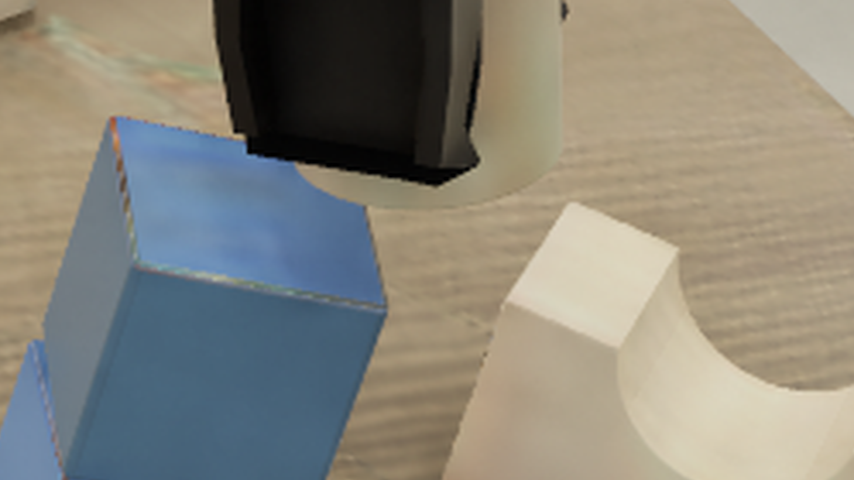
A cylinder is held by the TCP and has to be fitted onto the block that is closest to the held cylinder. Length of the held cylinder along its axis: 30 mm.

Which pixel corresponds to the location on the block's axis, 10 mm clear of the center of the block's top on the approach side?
[273, 134]

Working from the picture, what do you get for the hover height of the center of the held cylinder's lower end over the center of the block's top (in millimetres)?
15.4 mm

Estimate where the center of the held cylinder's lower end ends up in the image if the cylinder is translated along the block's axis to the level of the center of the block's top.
[385, 264]

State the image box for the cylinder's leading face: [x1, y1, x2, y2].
[291, 89, 563, 212]

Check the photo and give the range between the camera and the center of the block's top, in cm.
54.2 cm

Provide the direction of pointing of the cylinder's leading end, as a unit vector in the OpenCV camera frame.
[0.05, 0.88, 0.48]

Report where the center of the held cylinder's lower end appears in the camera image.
[427, 149]

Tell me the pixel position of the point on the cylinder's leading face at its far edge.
[448, 88]

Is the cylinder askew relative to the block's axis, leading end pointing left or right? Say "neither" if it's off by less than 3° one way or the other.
Right

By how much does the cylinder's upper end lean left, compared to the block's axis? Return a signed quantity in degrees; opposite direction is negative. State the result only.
20
